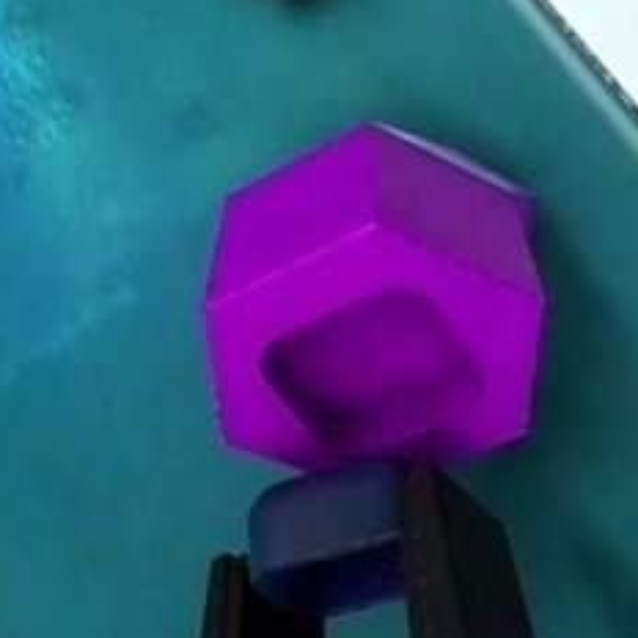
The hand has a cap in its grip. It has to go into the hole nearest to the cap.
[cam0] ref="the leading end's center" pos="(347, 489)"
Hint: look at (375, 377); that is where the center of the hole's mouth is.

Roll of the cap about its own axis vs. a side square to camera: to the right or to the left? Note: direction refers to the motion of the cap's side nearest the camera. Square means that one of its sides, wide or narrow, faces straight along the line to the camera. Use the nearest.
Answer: Left
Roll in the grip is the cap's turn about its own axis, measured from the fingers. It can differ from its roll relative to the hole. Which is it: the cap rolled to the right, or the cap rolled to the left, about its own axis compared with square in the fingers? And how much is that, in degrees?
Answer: 19.3° right
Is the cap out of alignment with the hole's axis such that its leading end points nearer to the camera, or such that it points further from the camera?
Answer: Nearer
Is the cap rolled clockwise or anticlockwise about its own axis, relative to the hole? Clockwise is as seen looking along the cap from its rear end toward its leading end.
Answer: Clockwise
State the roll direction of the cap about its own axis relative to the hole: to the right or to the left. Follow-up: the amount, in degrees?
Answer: 14.2° right
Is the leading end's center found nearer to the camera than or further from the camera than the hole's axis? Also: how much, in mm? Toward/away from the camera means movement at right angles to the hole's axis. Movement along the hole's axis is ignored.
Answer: 21 mm further
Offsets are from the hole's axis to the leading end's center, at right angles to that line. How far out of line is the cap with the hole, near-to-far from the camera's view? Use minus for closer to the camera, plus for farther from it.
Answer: +21 mm
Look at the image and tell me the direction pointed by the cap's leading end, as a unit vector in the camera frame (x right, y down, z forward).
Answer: [-0.18, -0.73, 0.66]
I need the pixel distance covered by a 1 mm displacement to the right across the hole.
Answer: 6.0
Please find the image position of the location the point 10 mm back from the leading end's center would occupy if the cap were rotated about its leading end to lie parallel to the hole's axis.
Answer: (347, 540)
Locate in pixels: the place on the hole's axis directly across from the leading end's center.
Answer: (376, 403)
